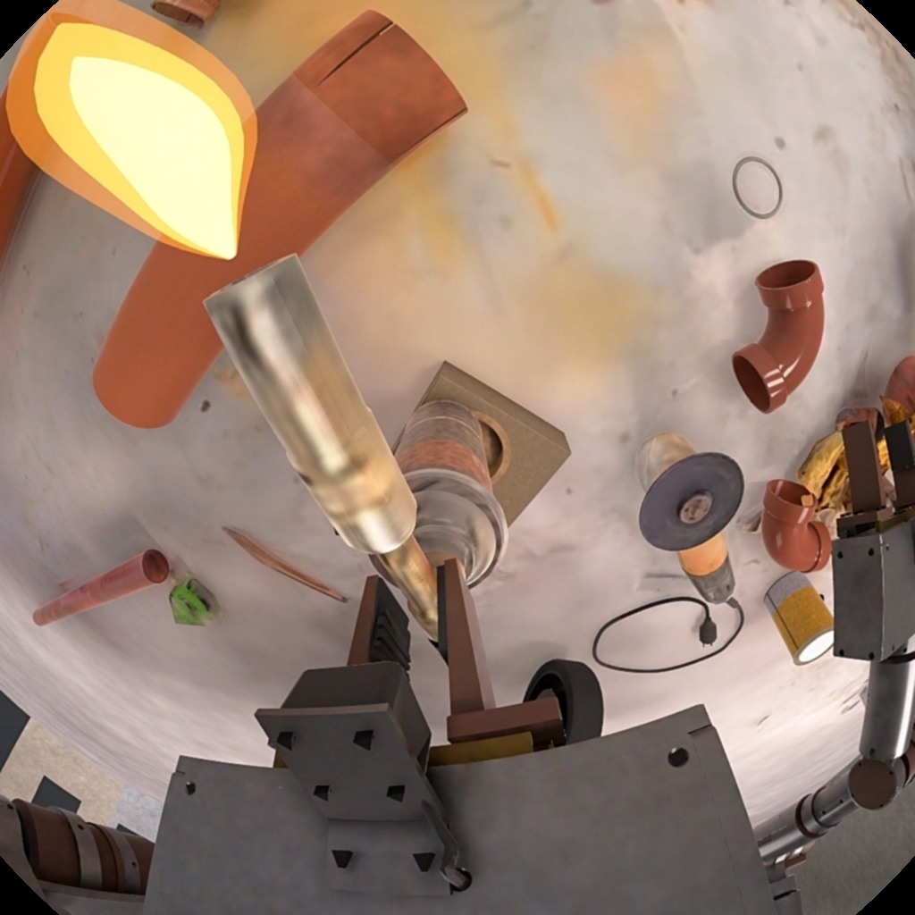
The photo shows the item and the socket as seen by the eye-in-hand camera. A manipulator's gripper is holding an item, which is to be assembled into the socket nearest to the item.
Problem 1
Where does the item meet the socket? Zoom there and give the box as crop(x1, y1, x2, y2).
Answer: crop(270, 370, 650, 750)
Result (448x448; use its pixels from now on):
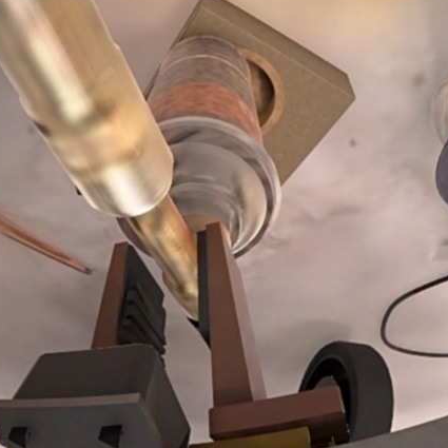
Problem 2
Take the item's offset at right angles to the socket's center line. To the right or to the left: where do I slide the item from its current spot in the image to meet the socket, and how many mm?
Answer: To the right, 19 mm
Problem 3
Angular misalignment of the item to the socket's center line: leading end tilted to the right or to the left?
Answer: Left
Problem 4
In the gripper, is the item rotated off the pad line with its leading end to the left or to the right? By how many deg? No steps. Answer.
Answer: Left, 1°
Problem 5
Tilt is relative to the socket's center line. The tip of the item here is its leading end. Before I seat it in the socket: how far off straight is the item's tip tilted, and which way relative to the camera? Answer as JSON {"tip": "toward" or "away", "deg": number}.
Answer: {"tip": "away", "deg": 10}
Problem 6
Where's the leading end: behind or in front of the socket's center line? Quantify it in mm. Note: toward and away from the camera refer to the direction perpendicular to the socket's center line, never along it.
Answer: In front, 15 mm
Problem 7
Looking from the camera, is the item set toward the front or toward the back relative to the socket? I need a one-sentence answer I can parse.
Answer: It is set toward the front.
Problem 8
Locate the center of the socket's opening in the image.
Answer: (227, 98)
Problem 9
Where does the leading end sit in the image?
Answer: (204, 80)
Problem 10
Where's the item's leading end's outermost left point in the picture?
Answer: (158, 73)
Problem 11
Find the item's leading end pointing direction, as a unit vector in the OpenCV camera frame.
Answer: [0.00, -0.33, 0.94]
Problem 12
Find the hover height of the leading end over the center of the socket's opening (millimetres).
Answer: 6 mm
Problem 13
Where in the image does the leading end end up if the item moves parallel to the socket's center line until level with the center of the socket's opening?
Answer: (205, 76)
